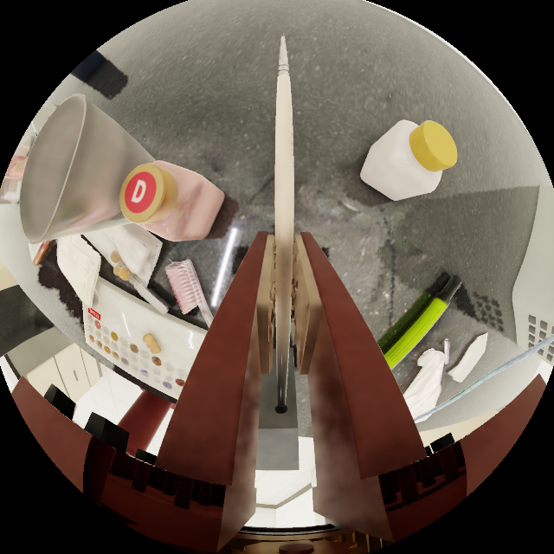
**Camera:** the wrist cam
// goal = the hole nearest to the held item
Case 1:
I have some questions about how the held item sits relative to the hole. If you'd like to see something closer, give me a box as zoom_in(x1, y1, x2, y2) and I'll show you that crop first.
zoom_in(220, 360, 320, 460)
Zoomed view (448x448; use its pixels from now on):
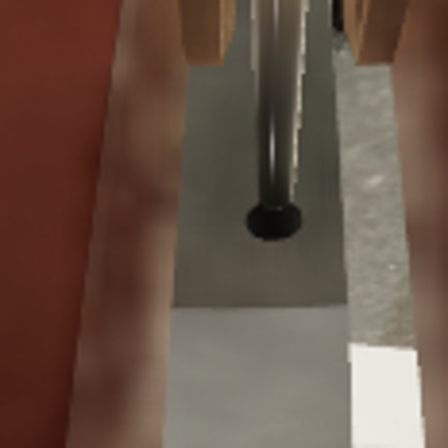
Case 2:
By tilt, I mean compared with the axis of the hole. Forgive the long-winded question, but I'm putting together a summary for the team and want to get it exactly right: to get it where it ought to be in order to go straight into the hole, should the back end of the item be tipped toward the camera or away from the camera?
Away
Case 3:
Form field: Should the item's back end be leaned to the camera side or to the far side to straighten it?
The back end should be leaned 3° to the far side.
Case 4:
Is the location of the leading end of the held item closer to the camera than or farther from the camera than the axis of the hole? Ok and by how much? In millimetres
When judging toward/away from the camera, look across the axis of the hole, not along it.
1 mm closer
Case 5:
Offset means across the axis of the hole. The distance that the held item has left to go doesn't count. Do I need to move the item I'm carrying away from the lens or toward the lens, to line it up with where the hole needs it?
I need to move it away from the lens.
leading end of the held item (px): (274, 203)
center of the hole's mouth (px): (274, 220)
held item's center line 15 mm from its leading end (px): (277, 117)
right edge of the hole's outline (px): (302, 216)
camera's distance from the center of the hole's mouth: 11.4 cm
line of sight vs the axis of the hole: 41 degrees
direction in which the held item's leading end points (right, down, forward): [0.00, 0.97, 0.25]
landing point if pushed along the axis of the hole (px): (277, 228)
